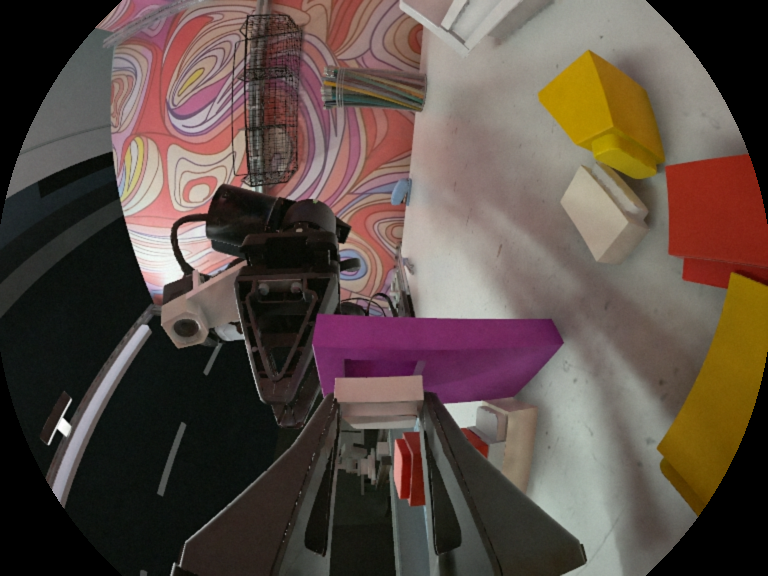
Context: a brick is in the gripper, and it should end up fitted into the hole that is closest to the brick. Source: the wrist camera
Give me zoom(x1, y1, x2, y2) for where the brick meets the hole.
zoom(280, 320, 440, 480)
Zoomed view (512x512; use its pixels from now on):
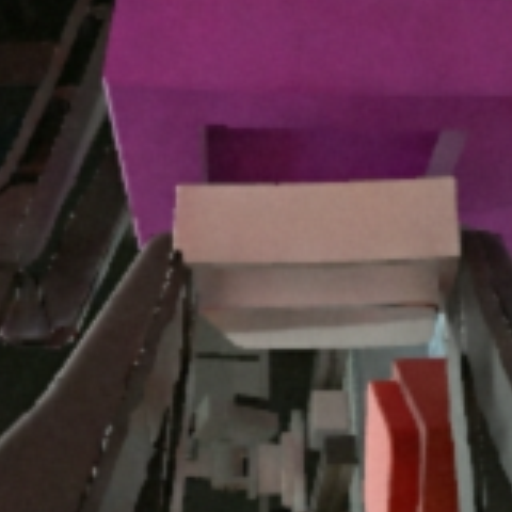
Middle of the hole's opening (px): (324, 193)
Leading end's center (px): (325, 224)
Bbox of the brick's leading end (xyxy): [176, 175, 454, 257]
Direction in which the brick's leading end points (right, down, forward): [-0.01, -0.77, 0.64]
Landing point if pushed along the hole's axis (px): (323, 183)

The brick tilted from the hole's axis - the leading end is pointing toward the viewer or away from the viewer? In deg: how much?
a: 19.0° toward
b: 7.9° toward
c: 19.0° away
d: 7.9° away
b

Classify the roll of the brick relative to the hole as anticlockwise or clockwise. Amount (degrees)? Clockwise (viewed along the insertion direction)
9.6° anticlockwise

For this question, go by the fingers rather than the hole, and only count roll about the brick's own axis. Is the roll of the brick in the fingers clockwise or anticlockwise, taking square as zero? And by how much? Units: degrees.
5.5° anticlockwise

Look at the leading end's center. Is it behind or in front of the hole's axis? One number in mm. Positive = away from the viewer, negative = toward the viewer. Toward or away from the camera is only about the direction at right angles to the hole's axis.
-3

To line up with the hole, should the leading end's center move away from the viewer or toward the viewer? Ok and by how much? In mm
3 mm away

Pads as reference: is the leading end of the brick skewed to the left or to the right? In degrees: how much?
0.9° left

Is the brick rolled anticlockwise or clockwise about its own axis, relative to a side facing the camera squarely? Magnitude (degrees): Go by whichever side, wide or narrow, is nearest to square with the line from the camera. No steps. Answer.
4.5° anticlockwise
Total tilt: 8.0°
